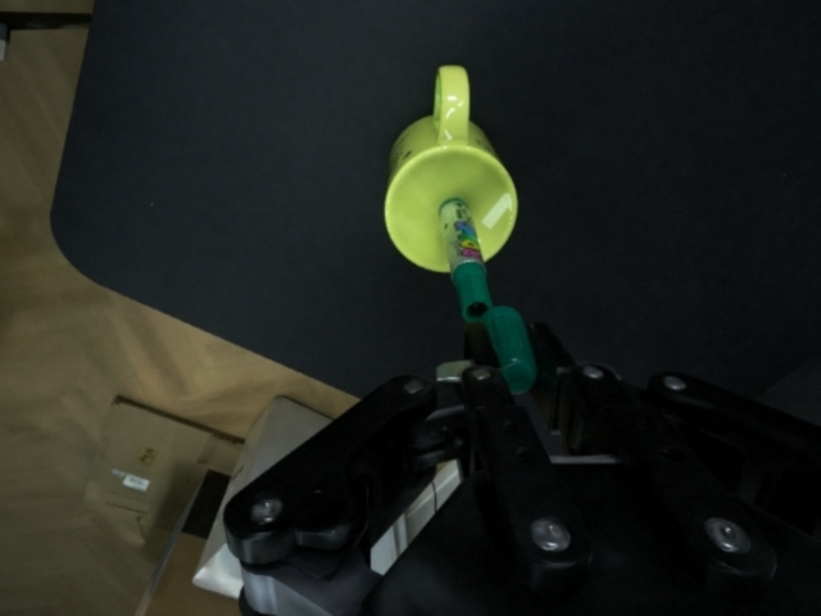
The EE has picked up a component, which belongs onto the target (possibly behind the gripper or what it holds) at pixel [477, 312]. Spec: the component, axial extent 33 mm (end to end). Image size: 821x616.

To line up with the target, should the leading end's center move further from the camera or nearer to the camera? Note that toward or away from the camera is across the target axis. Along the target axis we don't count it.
Further

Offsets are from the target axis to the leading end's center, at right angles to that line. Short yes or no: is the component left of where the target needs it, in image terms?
No

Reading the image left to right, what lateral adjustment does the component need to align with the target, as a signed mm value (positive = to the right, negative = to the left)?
-6.9 mm
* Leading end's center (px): (499, 325)
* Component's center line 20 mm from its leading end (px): (508, 355)
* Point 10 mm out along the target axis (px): (481, 325)
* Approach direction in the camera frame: [0.00, -0.53, 0.85]
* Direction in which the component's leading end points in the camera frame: [0.02, -0.47, 0.88]
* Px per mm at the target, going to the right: 2.4
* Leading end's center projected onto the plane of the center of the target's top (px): (492, 302)
